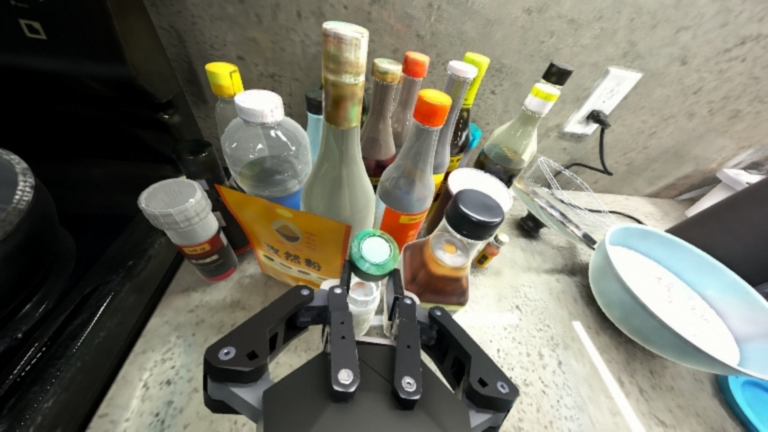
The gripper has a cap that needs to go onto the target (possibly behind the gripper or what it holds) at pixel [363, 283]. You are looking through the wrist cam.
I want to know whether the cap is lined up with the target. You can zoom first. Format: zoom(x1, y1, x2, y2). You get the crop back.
zoom(310, 210, 420, 320)
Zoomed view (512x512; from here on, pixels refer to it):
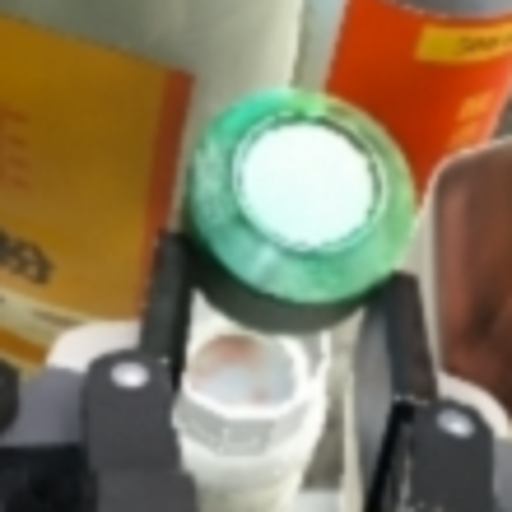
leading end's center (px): [282, 235]
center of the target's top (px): [249, 339]
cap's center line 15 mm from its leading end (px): [300, 199]
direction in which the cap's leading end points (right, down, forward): [-0.25, 0.57, 0.78]
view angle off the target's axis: 26 degrees
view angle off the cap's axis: 27 degrees
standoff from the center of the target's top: 30.1 mm
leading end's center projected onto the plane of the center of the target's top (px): [263, 311]
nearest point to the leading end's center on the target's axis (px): [267, 264]
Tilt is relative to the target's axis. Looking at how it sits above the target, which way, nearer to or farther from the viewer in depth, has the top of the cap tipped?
Toward the viewer
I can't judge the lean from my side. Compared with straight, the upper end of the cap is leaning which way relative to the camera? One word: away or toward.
toward
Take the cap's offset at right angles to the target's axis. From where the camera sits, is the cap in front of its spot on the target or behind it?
behind
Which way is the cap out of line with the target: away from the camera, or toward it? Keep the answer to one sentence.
It is out of line away from the camera.
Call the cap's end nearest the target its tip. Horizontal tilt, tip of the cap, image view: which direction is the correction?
Right
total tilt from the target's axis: 8 degrees
